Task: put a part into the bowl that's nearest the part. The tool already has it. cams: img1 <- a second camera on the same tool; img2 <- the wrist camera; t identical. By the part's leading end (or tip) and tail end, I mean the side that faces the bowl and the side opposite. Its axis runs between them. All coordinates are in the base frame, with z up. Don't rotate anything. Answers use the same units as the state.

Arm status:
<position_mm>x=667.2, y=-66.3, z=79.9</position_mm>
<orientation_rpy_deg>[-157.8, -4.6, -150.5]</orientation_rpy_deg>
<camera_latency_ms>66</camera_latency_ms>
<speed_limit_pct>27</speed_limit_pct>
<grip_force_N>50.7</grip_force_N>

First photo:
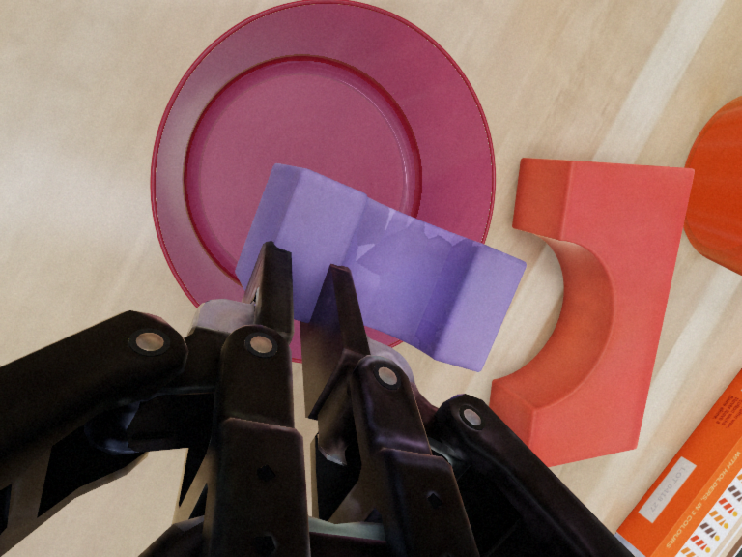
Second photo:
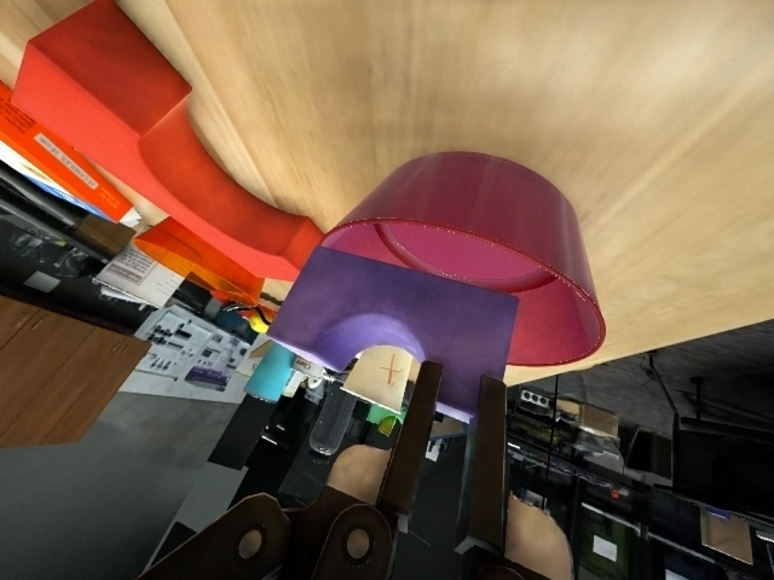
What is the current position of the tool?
x=667.2, y=-66.3, z=79.9
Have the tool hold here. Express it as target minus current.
x=0.0, y=0.0, z=0.0
